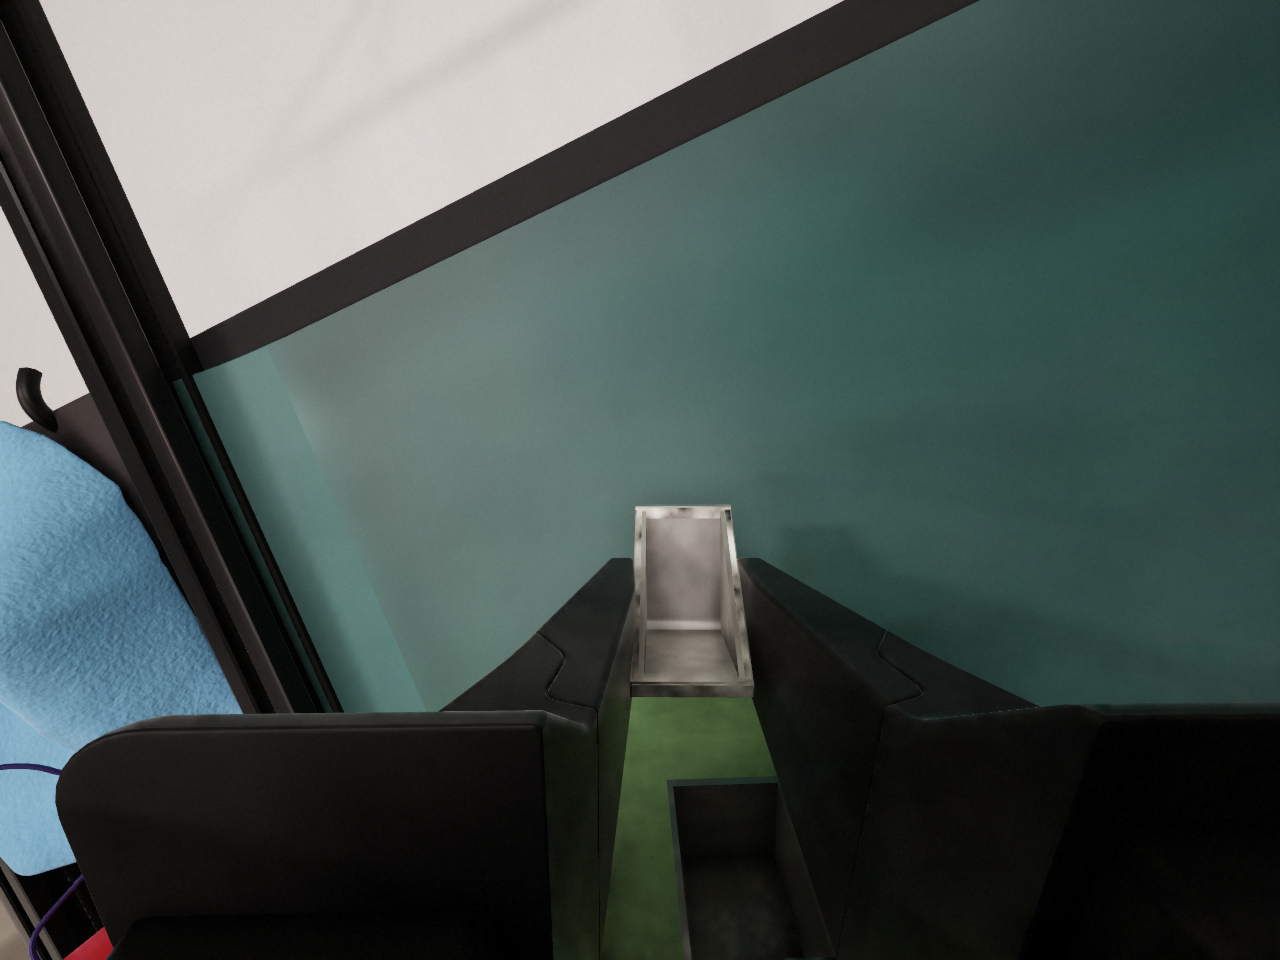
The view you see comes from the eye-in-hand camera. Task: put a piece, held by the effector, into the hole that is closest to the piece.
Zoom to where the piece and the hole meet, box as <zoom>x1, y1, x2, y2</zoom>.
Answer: <zoom>370, 270, 1060, 960</zoom>
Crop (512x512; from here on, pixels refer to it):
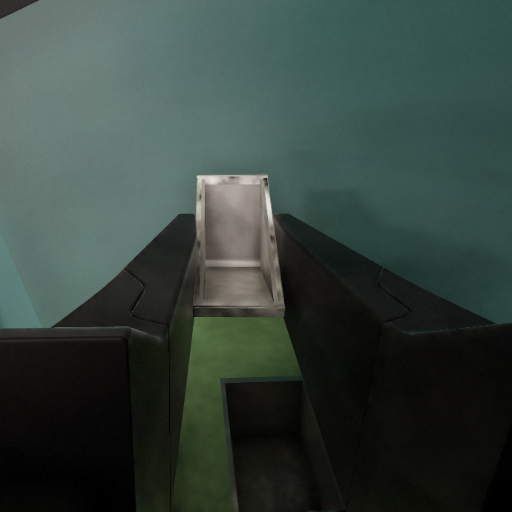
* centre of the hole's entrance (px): x=276, y=436
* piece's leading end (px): x=235, y=294
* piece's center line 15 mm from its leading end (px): x=234, y=230
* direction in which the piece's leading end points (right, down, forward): [0.01, 1.00, 0.01]
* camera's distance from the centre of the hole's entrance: 11.4 cm
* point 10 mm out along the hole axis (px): x=277, y=395
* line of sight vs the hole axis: 45°
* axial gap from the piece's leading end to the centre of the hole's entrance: 24 mm
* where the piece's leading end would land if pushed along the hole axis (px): x=235, y=382

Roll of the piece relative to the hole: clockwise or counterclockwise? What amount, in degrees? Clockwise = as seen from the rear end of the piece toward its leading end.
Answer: 3° clockwise

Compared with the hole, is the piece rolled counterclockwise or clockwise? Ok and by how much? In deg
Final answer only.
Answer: 3° clockwise

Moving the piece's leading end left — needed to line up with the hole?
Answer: no

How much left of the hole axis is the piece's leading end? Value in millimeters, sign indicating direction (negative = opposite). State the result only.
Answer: 9

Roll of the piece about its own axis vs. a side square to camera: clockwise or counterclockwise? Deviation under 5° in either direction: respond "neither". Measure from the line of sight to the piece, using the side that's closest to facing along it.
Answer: neither

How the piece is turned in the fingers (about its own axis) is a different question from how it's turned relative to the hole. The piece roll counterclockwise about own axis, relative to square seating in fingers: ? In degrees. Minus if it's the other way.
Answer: -4

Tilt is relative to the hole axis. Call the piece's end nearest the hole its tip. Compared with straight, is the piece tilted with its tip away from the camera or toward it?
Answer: It's tilted with its tip toward the camera.

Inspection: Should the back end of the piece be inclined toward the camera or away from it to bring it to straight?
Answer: The back end should be inclined 12° toward the camera.

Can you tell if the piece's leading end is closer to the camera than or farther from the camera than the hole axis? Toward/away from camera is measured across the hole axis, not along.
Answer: farther

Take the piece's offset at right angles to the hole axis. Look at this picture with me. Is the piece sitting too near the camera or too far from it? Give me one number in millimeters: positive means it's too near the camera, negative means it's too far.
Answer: -15 mm
